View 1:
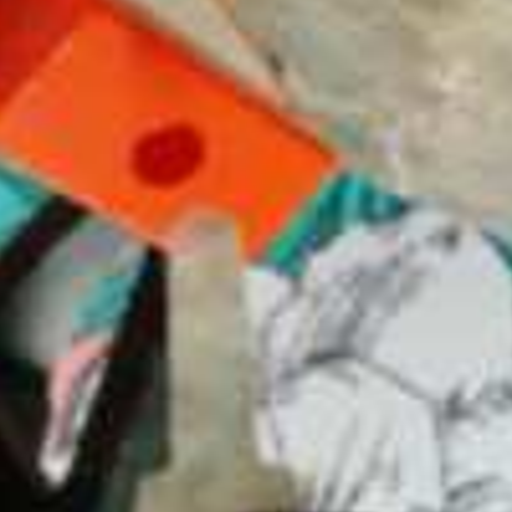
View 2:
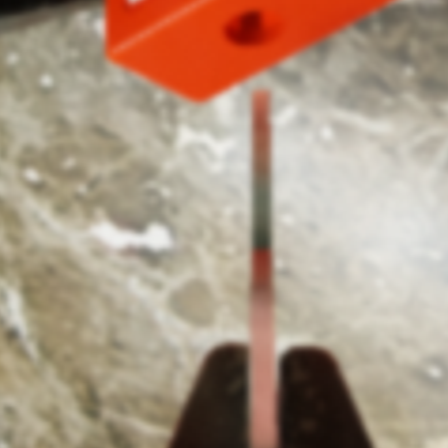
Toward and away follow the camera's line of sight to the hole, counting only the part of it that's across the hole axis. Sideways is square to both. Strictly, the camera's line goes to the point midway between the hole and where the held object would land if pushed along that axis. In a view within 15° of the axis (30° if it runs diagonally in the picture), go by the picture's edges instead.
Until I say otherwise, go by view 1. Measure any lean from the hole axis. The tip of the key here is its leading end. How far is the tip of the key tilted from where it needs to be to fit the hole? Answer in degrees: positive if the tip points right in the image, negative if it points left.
+18°
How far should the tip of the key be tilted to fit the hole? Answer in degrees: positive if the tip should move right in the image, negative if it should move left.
-18°
